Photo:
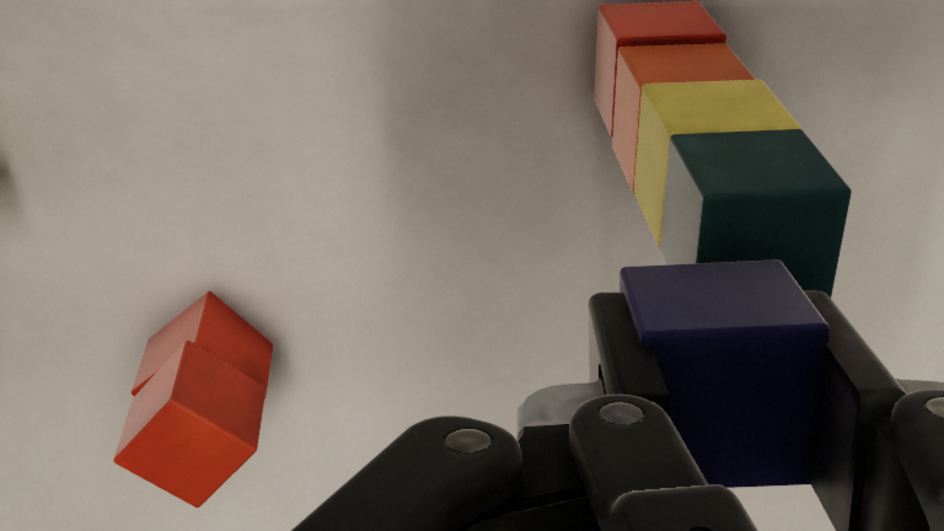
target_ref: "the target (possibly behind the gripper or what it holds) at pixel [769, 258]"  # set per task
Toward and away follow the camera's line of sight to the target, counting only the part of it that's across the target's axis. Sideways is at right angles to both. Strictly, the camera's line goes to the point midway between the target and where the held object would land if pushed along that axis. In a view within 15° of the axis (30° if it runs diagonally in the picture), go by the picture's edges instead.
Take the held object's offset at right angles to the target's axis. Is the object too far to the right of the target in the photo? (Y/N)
N
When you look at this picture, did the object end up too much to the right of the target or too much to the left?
left
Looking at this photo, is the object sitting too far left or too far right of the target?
It's sitting too far left.
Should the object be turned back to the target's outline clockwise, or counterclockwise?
clockwise
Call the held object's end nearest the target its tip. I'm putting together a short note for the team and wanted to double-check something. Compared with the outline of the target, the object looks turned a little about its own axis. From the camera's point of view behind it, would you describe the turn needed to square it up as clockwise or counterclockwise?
Clockwise
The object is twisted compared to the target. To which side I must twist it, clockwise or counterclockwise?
Clockwise
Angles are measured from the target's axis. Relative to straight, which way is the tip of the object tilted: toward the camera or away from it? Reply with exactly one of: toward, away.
away
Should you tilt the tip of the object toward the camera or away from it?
toward
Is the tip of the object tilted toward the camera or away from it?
away
